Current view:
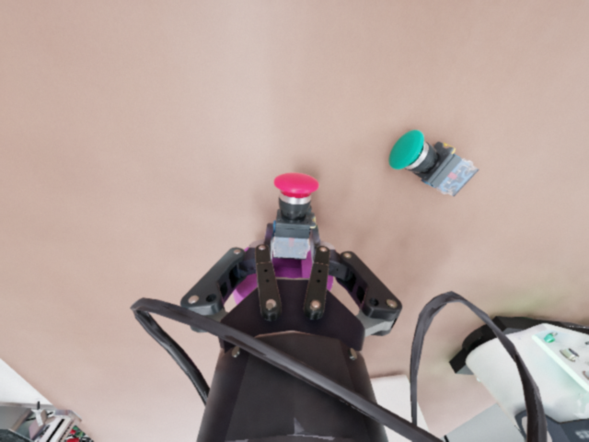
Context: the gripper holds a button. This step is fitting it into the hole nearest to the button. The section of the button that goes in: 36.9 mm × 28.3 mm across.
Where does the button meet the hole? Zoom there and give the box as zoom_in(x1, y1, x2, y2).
zoom_in(200, 180, 360, 340)
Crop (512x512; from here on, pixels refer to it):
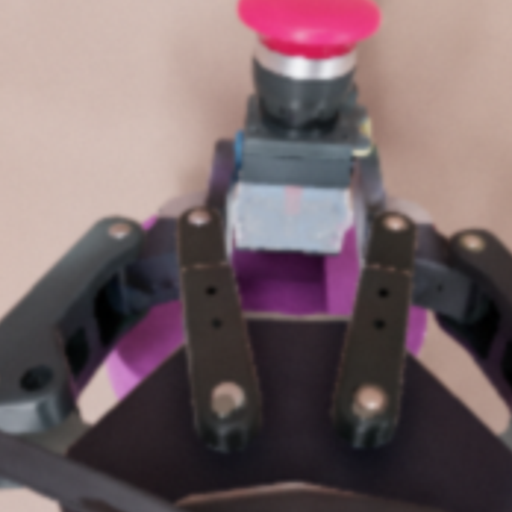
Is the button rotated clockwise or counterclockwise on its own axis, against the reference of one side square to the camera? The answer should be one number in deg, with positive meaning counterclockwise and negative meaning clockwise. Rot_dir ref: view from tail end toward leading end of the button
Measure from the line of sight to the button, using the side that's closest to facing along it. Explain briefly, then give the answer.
Across its leading end, its midline runs from [238, 224] to [335, 230]
Square to the camera, that would run from [238, 222] to [335, 232]
So it's rolled about 4° counterclockwise
So: +4
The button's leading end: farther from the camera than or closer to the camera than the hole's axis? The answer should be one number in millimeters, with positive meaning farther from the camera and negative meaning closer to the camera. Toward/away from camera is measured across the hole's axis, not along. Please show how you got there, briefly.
Leading end at [287, 227], hole at [267, 281]
Gap along the axis ≈ 15.7 mm
Pushed straight in, it lands at [283, 263]
Its miss has a component of 19.8 px farther from the camera
Scale that way ≈ 2.09 px/mm
Offset = 19.8 / 2.09 = 9.5 mm
So: +9.5
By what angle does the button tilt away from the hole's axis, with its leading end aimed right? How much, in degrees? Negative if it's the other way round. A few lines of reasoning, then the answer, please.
Leading end at [287, 227]
50 mm back along its center line: [301, 92]
If it were straight, that would be at [302, 92]
The difference has a component of 1.6 px left
At about 3.46 px/mm, that's 1.6 / 3.46 = 0.5 mm
Its tail end leans asin(0.5 / 50) = 1° that way, so its leading end points right
So: +1
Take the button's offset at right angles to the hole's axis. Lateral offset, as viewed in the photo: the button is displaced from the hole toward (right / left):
Right
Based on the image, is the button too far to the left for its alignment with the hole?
No
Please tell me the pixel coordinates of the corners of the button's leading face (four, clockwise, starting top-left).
[240, 198], [333, 204], [338, 259], [235, 253]
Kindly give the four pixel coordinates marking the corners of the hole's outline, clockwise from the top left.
[212, 246], [325, 254], [328, 321], [201, 312]
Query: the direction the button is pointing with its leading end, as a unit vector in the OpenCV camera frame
[-0.09, 0.86, 0.51]
